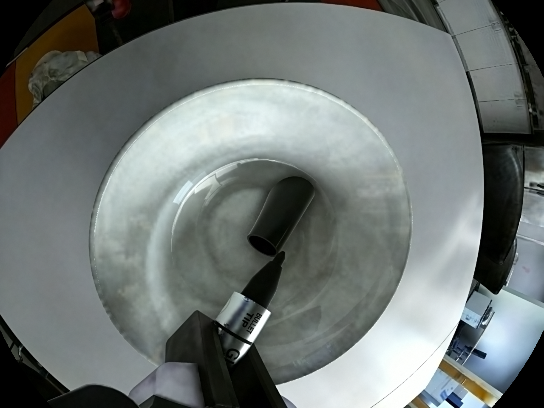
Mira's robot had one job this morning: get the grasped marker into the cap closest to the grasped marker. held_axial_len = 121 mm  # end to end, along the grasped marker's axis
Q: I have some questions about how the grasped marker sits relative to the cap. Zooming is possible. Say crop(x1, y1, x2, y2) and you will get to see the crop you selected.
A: crop(210, 190, 360, 340)
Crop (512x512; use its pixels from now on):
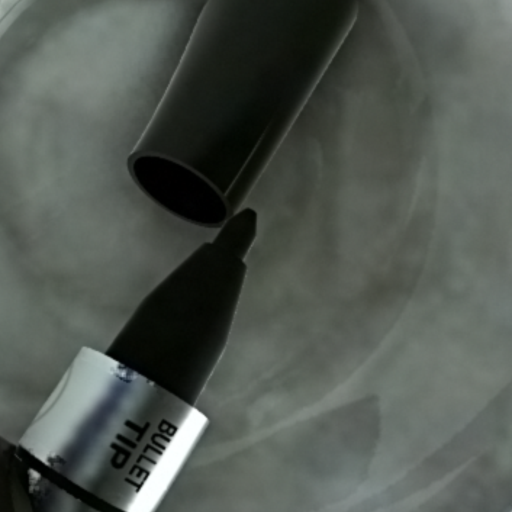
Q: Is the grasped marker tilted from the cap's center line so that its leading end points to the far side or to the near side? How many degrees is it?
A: 3.7° to the near side
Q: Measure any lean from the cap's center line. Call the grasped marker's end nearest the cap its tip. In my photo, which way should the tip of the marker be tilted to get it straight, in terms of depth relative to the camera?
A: Away from the camera
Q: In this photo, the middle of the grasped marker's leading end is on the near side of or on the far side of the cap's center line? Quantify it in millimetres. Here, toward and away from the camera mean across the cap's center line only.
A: 7.9 mm to the near side
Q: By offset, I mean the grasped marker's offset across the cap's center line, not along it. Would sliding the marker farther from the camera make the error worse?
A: No
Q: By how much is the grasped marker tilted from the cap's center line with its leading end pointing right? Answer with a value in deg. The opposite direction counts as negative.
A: 0.7
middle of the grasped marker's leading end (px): [252, 209]
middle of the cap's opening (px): [179, 191]
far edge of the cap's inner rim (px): [170, 209]
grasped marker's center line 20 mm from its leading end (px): [163, 356]
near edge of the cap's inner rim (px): [189, 169]
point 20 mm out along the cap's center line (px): [94, 321]
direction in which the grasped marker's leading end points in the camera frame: [0.49, -0.70, 0.53]
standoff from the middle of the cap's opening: 0.9 mm
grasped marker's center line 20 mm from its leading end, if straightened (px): [167, 356]
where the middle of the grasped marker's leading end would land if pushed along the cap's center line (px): [255, 203]
